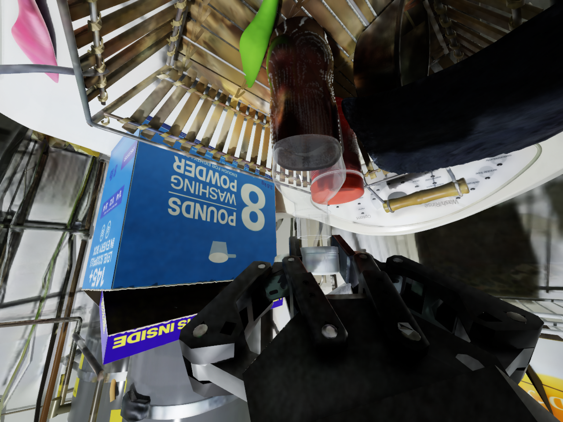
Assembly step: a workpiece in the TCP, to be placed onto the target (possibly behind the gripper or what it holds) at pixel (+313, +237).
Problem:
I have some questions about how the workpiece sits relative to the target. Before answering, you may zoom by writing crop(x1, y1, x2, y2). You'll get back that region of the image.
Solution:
crop(260, 200, 360, 300)
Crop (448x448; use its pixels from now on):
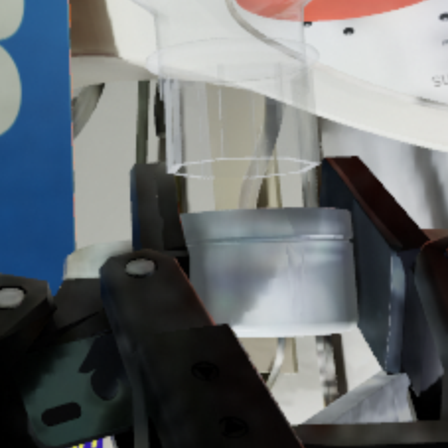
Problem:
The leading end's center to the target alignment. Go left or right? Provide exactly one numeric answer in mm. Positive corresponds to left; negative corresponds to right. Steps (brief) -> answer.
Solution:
Leading end at x=258, y=214, target at x=240, y=168
Gap along the axis ≈ 7.6 mm
Pushed straight on, it lands at x=255, y=171
Its miss has a component of 14.4 px right
Scale that way ≈ 5.8 px/mm
Offset = 14.4 / 5.8 = 2.5 mm
So: +2.5
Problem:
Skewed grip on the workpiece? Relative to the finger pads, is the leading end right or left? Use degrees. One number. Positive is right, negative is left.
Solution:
+1
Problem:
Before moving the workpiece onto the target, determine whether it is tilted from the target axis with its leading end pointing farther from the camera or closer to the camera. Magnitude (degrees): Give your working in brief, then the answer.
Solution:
If it were straight, the workpiece would be seen about 85° from end-on
It's seen about 86° from end-on
Its rear end leans 86 - 85 = 1° farther from the camera, so its leading end points closer to the camera
So: closer, 1°
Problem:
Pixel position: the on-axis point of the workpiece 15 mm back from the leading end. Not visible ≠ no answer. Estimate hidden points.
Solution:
x=264, y=304
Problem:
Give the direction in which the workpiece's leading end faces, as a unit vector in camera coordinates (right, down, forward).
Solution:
[-0.02, -0.97, 0.26]
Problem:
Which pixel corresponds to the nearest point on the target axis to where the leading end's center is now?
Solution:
x=243, y=213
